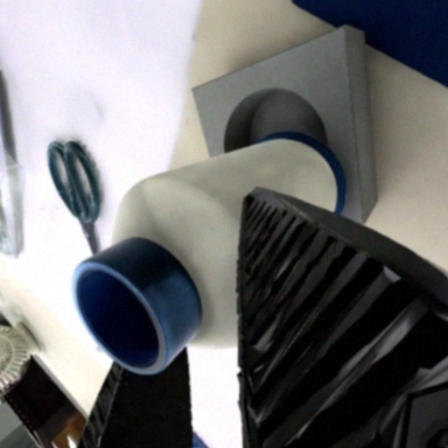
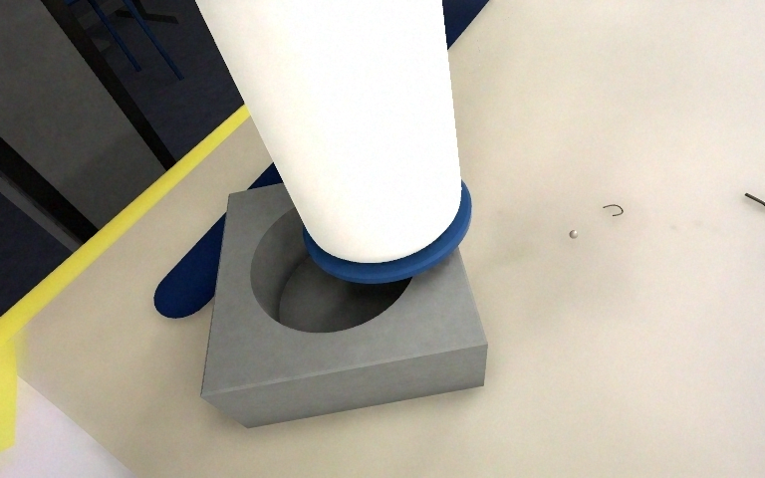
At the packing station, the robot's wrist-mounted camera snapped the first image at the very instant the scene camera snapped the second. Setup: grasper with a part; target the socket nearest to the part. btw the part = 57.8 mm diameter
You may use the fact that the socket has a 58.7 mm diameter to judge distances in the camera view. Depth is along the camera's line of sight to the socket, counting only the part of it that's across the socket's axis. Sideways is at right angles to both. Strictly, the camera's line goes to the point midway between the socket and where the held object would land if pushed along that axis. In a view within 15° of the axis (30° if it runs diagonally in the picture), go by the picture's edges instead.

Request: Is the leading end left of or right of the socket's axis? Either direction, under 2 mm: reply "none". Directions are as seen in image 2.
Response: Right

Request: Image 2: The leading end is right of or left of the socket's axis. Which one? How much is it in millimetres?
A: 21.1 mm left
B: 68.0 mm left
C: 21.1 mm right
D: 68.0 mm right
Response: C

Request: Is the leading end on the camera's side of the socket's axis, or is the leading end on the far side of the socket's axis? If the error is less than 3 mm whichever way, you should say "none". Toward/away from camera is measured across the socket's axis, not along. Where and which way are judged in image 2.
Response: Far side

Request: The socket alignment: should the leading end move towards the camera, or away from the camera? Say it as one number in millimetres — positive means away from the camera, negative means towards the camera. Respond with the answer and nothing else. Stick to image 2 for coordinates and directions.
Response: -4.6

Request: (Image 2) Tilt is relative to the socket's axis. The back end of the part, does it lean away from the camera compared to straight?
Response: Yes

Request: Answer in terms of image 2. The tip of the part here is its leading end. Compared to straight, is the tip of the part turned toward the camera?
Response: Yes
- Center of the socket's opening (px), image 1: (270, 151)
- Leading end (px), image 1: (286, 190)
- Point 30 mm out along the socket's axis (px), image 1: (240, 165)
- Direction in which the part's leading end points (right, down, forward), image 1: [0.49, -0.37, 0.79]
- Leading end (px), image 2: (386, 216)
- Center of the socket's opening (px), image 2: (333, 253)
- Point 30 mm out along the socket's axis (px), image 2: (308, 193)
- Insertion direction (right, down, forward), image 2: [0.15, 0.61, 0.78]
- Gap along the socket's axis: 5.0 mm
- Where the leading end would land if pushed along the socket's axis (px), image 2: (388, 226)
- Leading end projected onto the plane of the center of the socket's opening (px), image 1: (290, 187)

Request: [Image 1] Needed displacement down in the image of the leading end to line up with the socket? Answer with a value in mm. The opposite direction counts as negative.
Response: -21.6

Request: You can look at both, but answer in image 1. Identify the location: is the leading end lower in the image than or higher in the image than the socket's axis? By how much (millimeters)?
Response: 21.6 mm lower
